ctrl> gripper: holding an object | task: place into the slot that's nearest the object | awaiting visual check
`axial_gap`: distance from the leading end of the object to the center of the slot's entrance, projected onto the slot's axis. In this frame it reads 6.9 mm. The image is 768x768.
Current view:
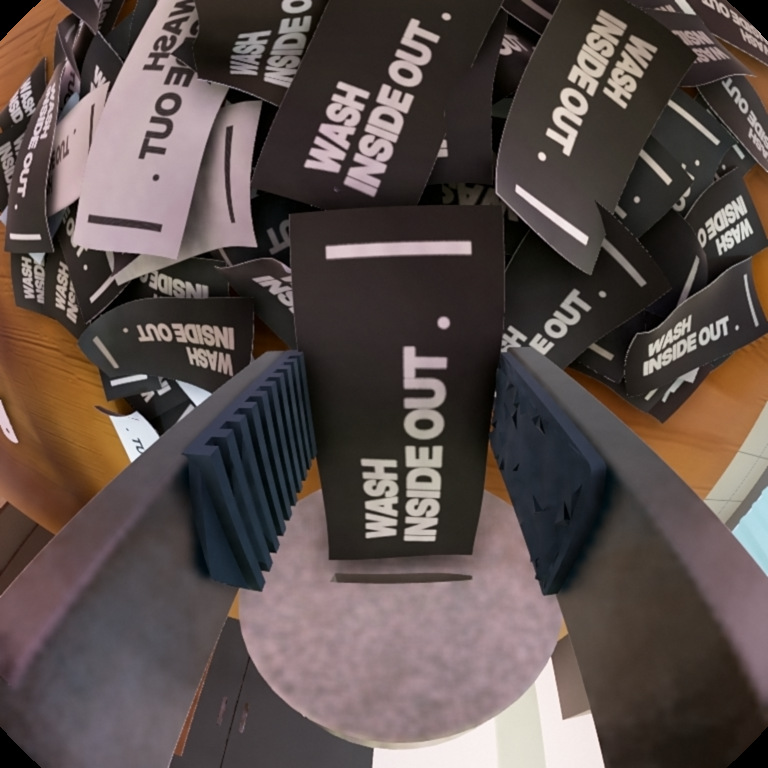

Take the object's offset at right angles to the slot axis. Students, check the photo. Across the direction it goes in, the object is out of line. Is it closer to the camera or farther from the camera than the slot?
Farther
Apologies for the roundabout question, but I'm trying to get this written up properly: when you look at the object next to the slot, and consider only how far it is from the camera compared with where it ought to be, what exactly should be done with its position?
Move it closer to the camera
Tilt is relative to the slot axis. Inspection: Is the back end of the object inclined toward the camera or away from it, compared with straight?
The back end is inclined 6.6° away from the camera.
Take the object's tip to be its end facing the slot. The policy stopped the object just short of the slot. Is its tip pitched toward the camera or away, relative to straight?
Its tip is pitched toward the camera.
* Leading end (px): (400, 559)
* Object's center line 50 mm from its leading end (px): (398, 393)
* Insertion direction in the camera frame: [0.02, 0.89, 0.46]
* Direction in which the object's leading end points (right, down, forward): [0.03, 0.93, 0.36]
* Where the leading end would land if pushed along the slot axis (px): (400, 571)
